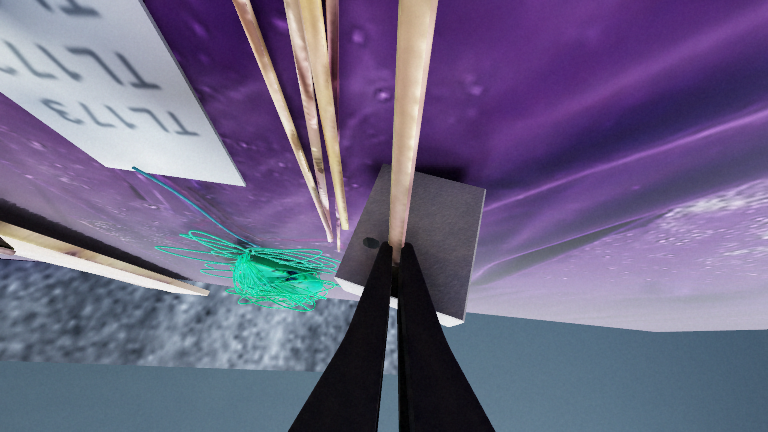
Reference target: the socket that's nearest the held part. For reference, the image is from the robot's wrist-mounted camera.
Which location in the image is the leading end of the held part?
[394, 262]
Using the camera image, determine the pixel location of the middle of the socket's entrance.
[371, 242]
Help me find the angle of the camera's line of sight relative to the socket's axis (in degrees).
22
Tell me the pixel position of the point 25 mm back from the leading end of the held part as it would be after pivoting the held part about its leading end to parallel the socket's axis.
[396, 234]
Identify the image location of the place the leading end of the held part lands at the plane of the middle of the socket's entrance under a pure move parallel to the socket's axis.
[394, 263]
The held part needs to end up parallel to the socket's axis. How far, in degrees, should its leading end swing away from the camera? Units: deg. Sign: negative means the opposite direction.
+4
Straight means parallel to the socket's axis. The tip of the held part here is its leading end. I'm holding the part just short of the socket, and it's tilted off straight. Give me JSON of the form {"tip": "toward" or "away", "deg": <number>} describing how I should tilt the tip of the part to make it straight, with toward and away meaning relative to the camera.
{"tip": "away", "deg": 4}
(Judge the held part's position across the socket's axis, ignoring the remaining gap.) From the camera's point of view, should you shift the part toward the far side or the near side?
The far side
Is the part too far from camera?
No
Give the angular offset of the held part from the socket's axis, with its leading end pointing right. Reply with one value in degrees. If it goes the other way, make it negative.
-1
